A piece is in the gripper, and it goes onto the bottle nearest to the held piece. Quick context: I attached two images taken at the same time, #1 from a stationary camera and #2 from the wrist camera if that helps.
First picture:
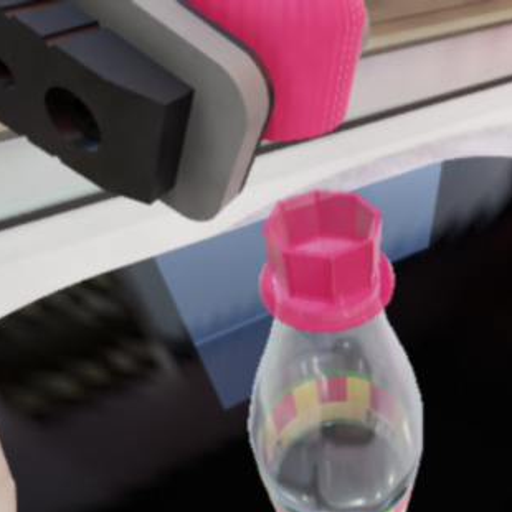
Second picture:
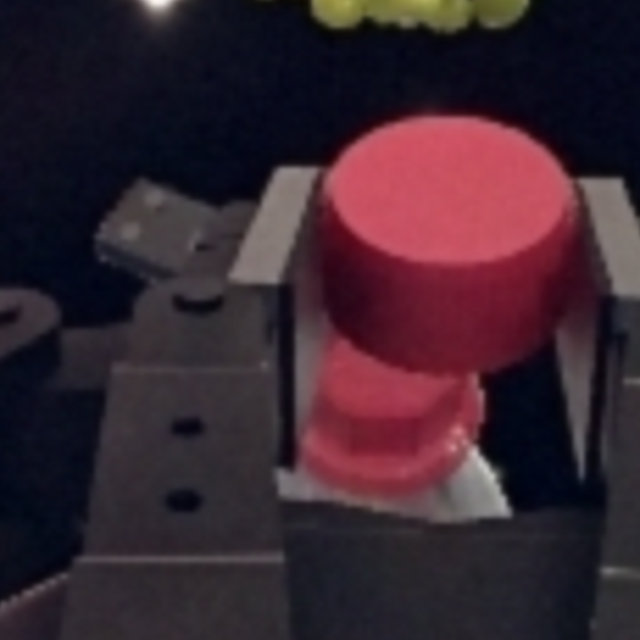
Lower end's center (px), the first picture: (250, 92)
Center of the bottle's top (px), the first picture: (322, 220)
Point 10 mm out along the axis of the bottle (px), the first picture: (319, 176)
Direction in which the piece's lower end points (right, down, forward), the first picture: [-0.17, 0.65, 0.74]
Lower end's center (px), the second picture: (445, 286)
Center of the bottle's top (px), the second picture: (382, 346)
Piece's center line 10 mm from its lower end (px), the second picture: (447, 224)
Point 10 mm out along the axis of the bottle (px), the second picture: (386, 307)
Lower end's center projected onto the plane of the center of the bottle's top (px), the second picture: (429, 394)
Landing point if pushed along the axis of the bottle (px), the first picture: (275, 232)
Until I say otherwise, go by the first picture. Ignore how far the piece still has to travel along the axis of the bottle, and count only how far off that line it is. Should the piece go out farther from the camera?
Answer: Yes
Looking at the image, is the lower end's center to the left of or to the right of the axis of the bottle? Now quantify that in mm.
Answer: 10 mm left
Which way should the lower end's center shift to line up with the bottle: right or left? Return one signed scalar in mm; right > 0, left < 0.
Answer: 10
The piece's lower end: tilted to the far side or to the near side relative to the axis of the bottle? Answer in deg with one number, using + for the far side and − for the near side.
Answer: 2
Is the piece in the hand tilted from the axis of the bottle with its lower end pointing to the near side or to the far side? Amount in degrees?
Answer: 2° to the far side
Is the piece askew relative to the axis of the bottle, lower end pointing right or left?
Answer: Left
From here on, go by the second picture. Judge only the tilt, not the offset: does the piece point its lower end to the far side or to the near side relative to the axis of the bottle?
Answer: Near side
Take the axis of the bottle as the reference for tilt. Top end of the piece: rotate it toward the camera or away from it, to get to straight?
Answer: Toward
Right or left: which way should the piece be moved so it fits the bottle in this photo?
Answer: left
